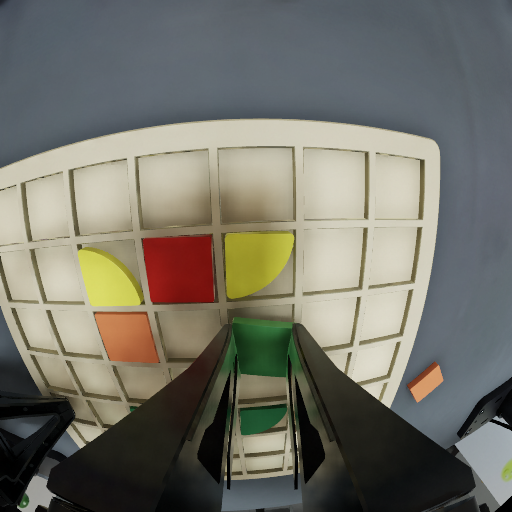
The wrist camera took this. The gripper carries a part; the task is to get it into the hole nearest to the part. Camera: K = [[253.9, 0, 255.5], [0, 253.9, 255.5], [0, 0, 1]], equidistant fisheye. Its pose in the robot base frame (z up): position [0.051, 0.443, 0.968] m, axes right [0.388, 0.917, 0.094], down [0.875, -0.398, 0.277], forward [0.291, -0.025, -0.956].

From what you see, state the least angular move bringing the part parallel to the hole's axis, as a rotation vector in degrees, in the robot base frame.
[-6, 3, 0]

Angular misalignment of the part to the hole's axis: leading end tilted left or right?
Right

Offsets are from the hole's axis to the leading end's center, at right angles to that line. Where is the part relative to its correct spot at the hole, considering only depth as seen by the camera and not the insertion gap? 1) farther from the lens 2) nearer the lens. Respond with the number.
1

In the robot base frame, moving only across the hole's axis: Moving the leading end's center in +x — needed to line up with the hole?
No

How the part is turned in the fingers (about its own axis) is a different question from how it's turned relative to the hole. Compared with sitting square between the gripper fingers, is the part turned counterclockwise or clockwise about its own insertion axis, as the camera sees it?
Clockwise

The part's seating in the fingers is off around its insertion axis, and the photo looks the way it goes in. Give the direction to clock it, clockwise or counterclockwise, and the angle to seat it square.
counterclockwise, 7.4°

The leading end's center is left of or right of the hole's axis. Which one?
Left

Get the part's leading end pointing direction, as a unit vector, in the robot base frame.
[0.06, 0.10, -0.99]

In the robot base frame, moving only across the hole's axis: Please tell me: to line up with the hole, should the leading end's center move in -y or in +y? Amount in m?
+y, 0.0015 m

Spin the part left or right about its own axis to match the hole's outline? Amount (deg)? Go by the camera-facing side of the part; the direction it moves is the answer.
Left, 8.0°

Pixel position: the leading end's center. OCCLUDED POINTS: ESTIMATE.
(262, 345)

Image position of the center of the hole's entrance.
(262, 334)

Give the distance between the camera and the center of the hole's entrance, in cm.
10.6 cm

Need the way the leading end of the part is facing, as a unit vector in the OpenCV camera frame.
[0.02, -0.26, 0.96]

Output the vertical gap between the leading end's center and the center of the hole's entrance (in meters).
0.0033 m

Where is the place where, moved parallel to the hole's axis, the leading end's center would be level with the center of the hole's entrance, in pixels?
(261, 341)

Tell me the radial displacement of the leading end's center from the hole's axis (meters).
0.0033 m
